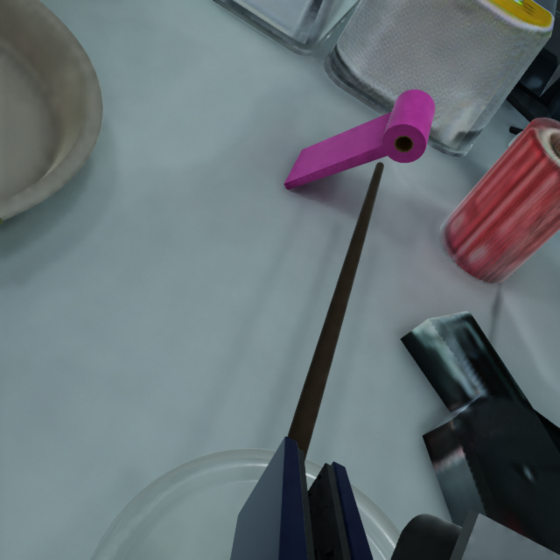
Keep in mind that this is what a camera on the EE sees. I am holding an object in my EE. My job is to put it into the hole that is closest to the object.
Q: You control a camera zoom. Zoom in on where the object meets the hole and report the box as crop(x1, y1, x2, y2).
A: crop(340, 110, 440, 210)
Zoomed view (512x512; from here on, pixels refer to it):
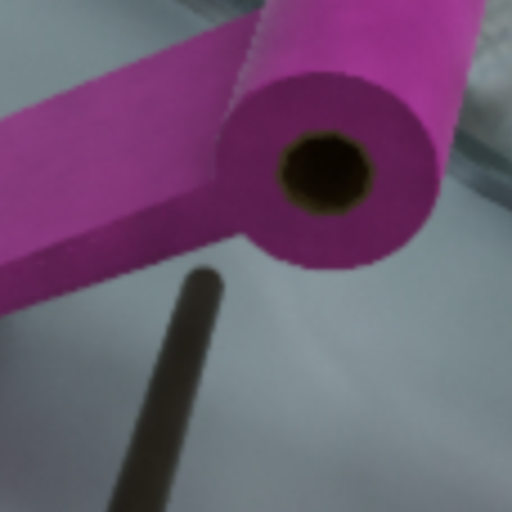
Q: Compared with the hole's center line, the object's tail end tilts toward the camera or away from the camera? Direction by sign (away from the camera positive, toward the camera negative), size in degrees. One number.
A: -0.9
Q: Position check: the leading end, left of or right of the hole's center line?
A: left
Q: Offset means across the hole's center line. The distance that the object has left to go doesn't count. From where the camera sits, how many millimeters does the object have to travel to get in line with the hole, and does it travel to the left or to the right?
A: 7.7 mm, to the right
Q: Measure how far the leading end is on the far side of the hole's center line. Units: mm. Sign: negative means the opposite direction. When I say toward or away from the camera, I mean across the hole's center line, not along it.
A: 7.6
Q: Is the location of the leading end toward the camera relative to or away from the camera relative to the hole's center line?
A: away
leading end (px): (206, 277)
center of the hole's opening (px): (325, 173)
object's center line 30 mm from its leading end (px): (154, 451)
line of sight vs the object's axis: 31.1 degrees
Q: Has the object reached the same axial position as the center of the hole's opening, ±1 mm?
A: no
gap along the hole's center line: 11.2 mm
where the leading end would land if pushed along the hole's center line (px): (226, 218)
